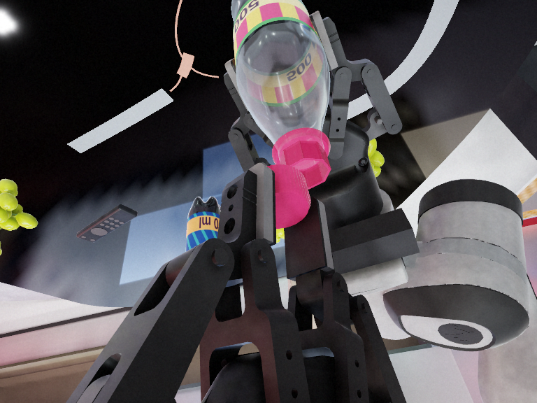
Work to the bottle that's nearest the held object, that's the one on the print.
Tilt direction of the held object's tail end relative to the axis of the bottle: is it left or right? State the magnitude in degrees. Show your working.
Leading end at [275, 186]
10 mm back along its center line: [278, 202]
If it were straight, that would be at [278, 203]
The difference has a component of 0.3 px right
At about 2.09 px/mm, that's 0.3 / 2.09 = 0.1 mm
Its tail end leans asin(0.1 / 10) = 1° that way, so its leading end points left
Answer: 1° right
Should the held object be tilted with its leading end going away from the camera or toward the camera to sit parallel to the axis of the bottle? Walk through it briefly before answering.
If it were straight, the held object would be seen about 52° from end-on
It's seen about 47° from end-on
Its tail end leans 52 - 47 = 5° toward the camera, so its leading end points away from the camera
Answer: Toward
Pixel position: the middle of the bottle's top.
[306, 174]
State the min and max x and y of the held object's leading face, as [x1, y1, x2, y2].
[245, 164, 305, 206]
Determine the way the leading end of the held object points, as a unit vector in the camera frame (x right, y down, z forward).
[-0.11, -0.76, 0.64]
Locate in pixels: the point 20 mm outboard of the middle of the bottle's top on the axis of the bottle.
[315, 206]
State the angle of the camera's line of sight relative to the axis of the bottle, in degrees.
51
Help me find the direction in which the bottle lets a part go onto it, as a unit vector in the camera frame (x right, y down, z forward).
[-0.12, -0.80, 0.58]
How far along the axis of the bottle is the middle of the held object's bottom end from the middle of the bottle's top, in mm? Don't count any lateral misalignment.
5.6 mm
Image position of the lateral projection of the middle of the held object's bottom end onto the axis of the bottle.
[309, 183]
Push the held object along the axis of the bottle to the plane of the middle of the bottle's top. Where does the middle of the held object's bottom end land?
[274, 178]
